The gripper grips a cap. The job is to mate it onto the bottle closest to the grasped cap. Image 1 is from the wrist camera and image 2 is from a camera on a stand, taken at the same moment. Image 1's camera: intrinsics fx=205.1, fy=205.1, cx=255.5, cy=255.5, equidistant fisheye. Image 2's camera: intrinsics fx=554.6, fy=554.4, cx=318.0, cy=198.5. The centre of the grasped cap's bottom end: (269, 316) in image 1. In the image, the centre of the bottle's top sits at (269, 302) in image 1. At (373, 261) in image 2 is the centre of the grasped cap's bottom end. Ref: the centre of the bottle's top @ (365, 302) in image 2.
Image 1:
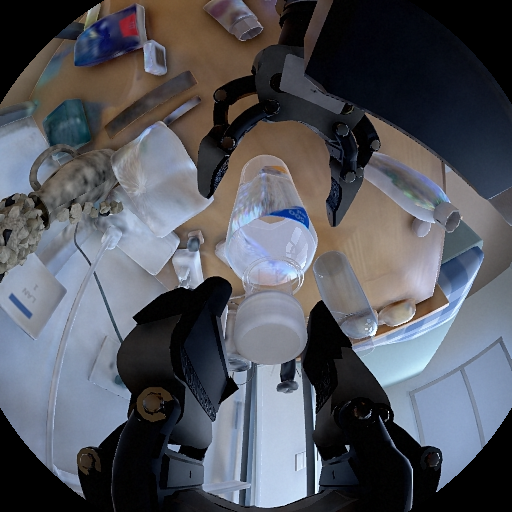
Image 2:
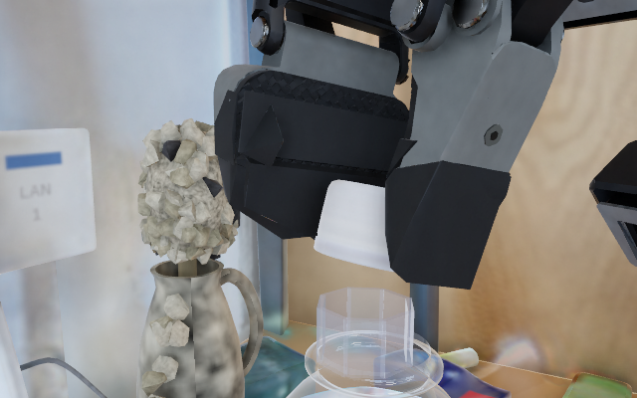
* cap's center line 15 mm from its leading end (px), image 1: (270, 340)
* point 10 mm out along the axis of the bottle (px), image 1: (270, 319)
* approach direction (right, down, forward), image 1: [0.02, -0.62, 0.78]
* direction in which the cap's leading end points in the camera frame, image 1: [0.04, -0.40, 0.91]
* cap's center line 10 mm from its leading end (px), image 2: (382, 220)
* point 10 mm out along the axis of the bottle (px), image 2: (366, 262)
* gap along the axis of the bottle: 9.9 mm
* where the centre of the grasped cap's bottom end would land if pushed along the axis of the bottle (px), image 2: (372, 300)
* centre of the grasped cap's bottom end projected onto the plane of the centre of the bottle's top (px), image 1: (269, 299)
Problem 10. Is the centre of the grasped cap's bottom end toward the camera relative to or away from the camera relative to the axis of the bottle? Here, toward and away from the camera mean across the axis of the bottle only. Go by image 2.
away
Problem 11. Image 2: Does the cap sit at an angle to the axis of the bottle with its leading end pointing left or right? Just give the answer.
left
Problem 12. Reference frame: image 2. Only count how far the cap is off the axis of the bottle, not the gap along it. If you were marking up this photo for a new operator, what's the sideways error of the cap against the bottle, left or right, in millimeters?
Right, 1.8 mm
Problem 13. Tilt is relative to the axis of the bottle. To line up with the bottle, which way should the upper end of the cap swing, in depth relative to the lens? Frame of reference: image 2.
Toward the lens
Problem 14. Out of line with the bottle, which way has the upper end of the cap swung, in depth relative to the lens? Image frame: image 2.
Away from the lens
